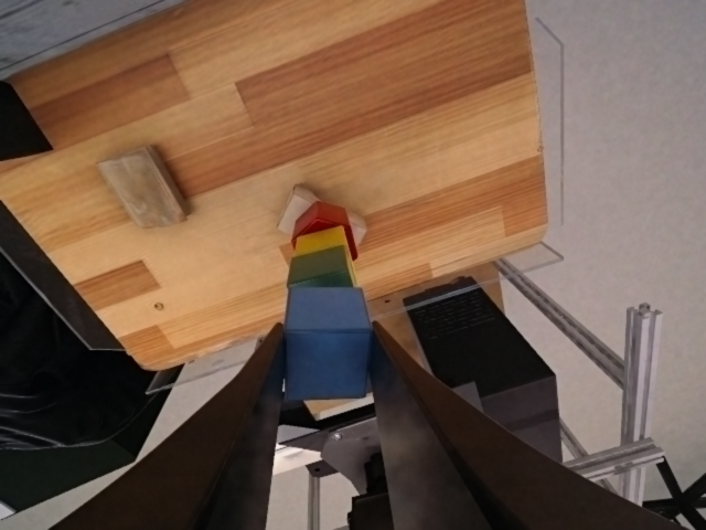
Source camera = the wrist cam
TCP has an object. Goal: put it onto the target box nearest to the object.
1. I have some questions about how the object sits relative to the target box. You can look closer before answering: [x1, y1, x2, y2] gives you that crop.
[200, 210, 380, 390]
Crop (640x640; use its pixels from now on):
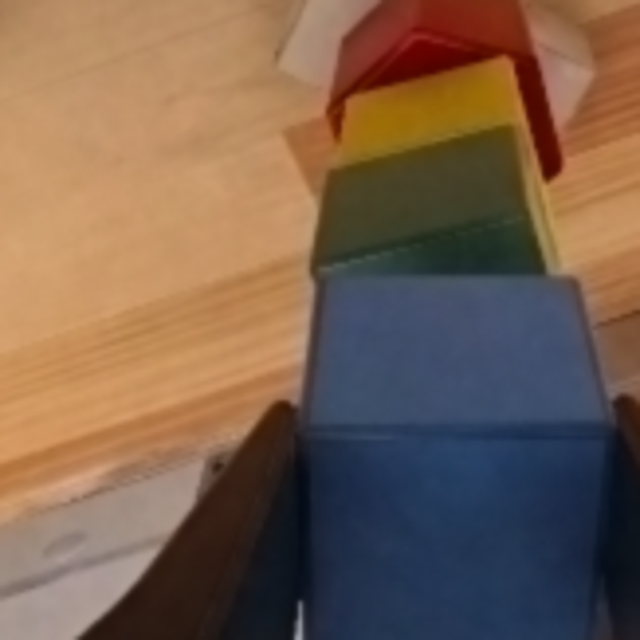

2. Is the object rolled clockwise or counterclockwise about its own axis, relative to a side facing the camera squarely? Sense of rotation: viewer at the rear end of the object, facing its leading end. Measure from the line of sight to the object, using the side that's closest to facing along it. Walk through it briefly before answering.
Across its leading end, its midline runs from (318, 389) to (571, 387)
Square to the camera, that would run from (318, 396) to (571, 380)
So it's rolled about 4° clockwise
Answer: Clockwise

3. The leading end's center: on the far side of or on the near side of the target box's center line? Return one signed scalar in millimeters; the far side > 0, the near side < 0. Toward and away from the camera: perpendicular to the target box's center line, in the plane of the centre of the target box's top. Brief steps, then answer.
Leading end at (446, 388), target box at (446, 331)
Gap along the axis ≈ 20.1 mm
Pushed straight on, it lands at (444, 297)
Its miss has a component of 34.2 px to the near side
Scale that way ≈ 6.63 px/mm
Offset = 34.2 / 6.63 = 5.2 mm
Answer: -5.2

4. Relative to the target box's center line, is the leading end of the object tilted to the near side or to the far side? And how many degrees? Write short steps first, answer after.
Leading end at (446, 388)
20 mm back along its center line: (452, 508)
If it were straight, that would be at (449, 506)
The difference has a component of 1.7 px to the far side
At about 7.99 px/mm, that's 1.7 / 7.99 = 0.2 mm
Its rear end leans asin(0.2 / 20) = 1° that way, so its leading end points to the near side
Answer: 1 deg to the near side

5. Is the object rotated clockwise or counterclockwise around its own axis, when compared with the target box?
Clockwise
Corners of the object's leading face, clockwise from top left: (314, 271), (581, 272), (562, 492), (321, 496)
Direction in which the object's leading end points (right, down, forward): [-0.10, -0.45, 0.89]
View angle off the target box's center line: 32 deg
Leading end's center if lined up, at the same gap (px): (449, 425)
